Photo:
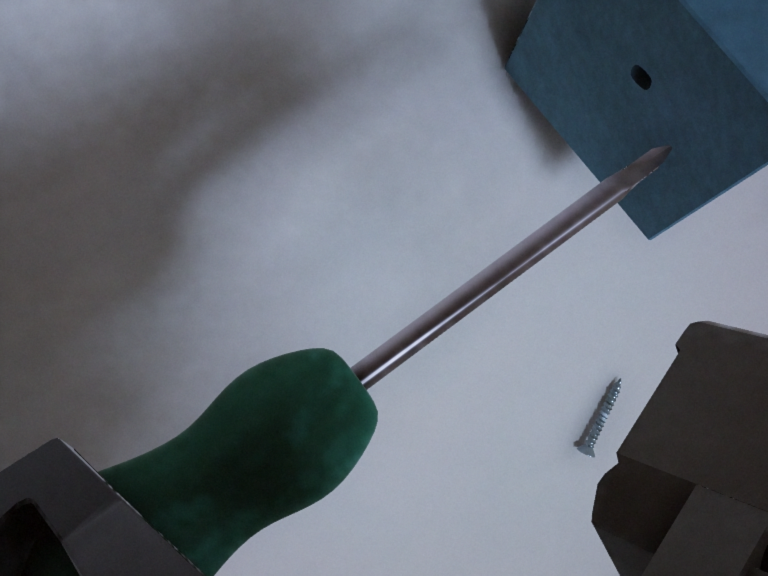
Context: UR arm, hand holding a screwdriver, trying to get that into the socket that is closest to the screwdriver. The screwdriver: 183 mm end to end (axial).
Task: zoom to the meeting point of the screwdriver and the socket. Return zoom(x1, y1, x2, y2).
zoom(508, 0, 768, 260)
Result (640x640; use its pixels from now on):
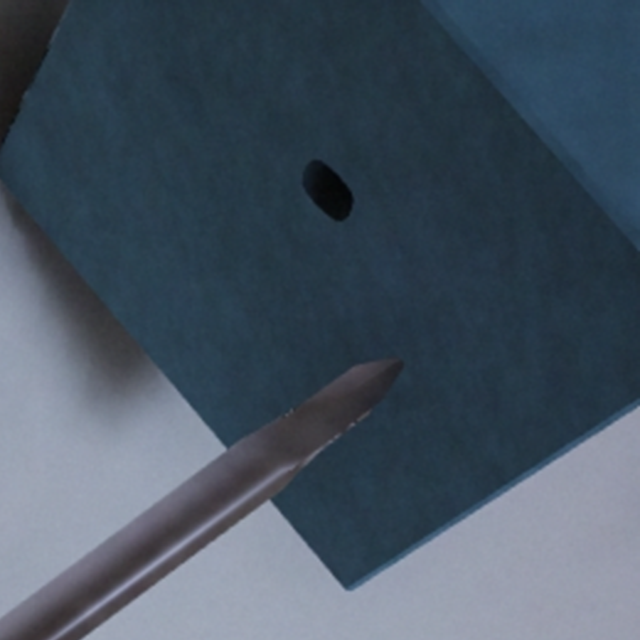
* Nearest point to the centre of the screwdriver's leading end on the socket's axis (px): (236, 259)
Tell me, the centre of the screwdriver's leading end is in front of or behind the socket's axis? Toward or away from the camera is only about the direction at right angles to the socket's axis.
In front
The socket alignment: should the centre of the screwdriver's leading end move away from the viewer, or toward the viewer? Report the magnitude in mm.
Away, 10.2 mm
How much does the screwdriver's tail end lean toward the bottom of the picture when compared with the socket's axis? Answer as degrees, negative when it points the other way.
-1
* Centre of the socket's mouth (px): (327, 190)
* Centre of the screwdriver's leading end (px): (400, 361)
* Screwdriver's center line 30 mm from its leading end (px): (101, 583)
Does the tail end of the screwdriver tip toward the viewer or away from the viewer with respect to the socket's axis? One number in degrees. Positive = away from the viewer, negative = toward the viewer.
2
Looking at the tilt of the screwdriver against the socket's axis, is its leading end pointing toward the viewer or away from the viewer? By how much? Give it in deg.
Toward, 2 deg
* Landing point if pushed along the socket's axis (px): (494, 287)
